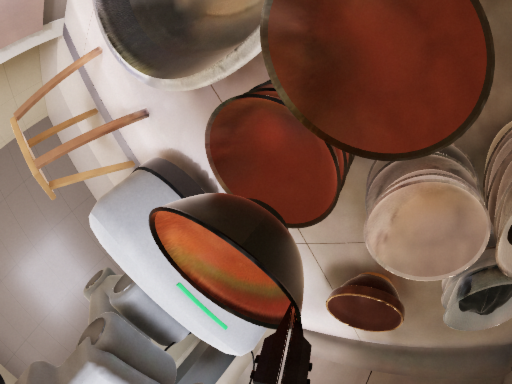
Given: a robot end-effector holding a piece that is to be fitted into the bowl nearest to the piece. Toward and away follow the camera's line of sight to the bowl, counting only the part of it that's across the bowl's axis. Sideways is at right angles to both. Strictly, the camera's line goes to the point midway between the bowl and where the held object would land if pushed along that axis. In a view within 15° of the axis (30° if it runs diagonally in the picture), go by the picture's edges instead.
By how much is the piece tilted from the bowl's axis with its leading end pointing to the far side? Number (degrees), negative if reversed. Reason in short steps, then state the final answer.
If it were straight, the piece would be seen about 57° from end-on
It's seen about 56° from end-on
Its back end leans 57 - 56 = 1° to the near side, so its leading end points to the far side
Answer: 1

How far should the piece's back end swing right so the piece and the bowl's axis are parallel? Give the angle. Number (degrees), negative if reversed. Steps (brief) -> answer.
Leading end at (261, 223)
50 mm back along its center line: (224, 269)
If it were straight, that would be at (223, 270)
The difference has a component of 0.3 px right
At about 1.45 px/mm, that's 0.3 / 1.45 = 0.2 mm
Its back end leans asin(0.2 / 50) = 0° that way
Answer: 0

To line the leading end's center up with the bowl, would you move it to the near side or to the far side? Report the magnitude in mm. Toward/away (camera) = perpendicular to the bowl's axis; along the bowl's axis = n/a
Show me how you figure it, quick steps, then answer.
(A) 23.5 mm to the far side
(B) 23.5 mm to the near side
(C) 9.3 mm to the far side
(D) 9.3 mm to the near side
Leading end at (261, 223), bowl at (263, 171)
Gap along the axis ≈ 22.8 mm
Pushed straight in, it lands at (274, 205)
Its miss has a component of 18.8 px to the far side
Scale that way ≈ 0.8 px/mm
Offset = 18.8 / 0.8 = 23.5 mm
Answer: B

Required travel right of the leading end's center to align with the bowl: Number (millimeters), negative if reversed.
-25.4

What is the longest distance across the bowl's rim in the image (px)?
149 px

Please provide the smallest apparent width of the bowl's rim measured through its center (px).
106 px

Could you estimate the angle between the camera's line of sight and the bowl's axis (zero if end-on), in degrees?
46°

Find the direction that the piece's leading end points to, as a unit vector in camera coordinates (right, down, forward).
[0.52, -0.57, 0.64]

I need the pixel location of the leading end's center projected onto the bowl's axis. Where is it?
(247, 187)

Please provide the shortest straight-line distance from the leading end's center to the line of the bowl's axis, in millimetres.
34.6 mm
